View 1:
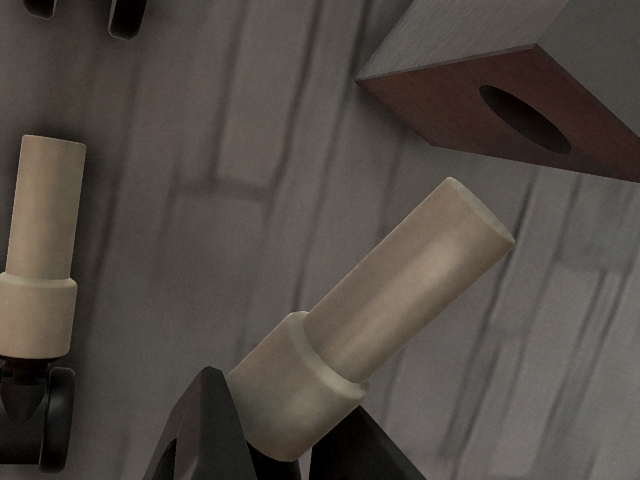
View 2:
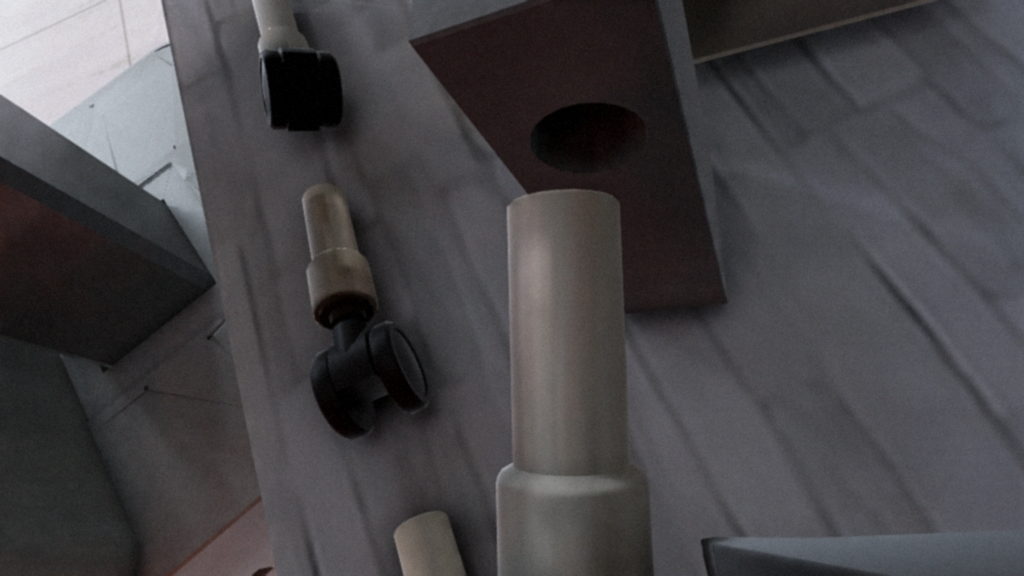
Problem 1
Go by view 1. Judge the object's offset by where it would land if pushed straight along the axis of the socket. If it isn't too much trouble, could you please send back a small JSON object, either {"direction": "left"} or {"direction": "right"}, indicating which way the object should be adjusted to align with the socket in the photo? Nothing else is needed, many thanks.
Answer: {"direction": "left"}
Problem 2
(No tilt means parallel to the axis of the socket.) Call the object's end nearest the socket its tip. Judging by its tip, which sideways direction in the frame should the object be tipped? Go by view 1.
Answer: Left
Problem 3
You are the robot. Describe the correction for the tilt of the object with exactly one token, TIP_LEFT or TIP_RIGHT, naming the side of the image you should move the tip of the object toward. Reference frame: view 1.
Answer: TIP_LEFT
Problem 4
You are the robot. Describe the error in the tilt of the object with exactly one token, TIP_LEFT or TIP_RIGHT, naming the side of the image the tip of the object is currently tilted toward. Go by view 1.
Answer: TIP_RIGHT
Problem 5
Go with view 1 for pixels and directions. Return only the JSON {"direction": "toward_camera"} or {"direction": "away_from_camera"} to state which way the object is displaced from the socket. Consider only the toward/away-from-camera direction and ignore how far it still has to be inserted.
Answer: {"direction": "toward_camera"}
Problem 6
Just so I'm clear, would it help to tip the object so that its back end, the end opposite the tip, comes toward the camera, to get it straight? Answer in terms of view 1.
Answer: Yes
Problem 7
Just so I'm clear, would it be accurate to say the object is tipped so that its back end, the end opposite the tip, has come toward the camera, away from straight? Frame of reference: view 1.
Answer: No
